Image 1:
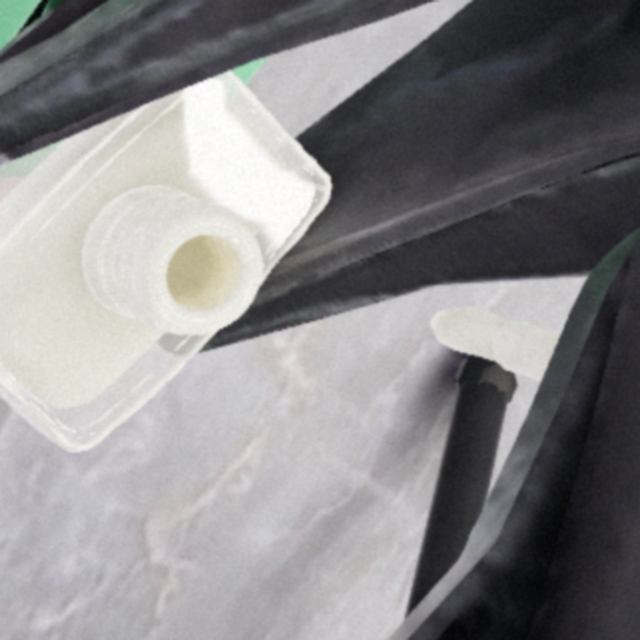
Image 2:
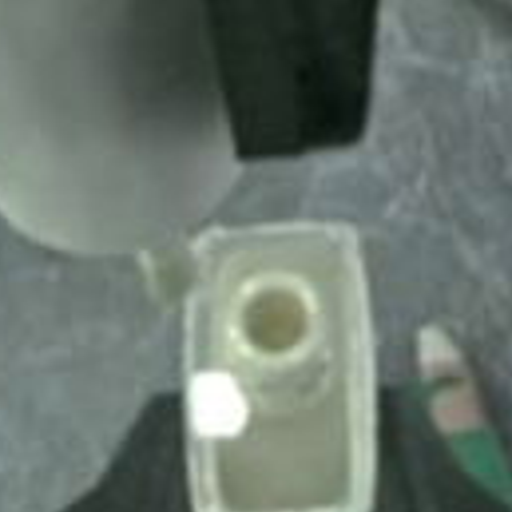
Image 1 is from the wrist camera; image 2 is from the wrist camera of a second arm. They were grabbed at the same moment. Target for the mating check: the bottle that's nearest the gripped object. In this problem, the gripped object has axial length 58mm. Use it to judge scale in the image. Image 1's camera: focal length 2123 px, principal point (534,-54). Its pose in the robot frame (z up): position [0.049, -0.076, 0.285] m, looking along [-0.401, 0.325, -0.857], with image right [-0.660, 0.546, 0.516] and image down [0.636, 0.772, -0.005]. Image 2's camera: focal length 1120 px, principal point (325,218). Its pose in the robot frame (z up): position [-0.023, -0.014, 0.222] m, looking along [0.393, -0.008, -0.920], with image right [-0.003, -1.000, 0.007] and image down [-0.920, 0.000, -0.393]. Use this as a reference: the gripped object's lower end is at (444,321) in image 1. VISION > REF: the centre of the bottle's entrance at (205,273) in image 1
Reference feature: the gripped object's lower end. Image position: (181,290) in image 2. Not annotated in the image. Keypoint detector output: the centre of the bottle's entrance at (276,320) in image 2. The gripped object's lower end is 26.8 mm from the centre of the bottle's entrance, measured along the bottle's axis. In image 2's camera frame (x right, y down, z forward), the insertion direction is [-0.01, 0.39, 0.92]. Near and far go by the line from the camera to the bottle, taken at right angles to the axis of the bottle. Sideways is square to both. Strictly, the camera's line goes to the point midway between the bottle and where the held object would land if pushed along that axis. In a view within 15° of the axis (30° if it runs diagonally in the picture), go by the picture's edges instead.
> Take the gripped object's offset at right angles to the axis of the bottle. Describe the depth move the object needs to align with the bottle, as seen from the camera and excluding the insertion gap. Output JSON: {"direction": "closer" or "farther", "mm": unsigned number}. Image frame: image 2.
{"direction": "farther", "mm": 4.6}
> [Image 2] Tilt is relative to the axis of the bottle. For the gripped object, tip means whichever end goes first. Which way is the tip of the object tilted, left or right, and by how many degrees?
Right, 2 degrees
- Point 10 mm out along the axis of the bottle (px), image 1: (251,288)
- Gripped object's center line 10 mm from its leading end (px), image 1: (511,344)
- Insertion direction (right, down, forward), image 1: [-0.52, 0.00, 0.86]
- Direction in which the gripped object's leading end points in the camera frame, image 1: [-0.53, -0.02, 0.85]
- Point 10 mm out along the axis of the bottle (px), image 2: (273,287)
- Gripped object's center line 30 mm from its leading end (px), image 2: (103,101)
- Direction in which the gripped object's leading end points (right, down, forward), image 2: [0.02, 0.39, 0.92]
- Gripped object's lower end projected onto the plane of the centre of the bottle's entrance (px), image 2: (211,379)
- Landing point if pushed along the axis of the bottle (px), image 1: (299,277)
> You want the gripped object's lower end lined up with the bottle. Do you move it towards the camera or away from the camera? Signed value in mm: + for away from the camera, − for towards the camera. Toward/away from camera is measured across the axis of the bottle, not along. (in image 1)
-8.7
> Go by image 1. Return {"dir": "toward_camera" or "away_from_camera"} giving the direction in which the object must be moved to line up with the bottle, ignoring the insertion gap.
{"dir": "toward_camera"}
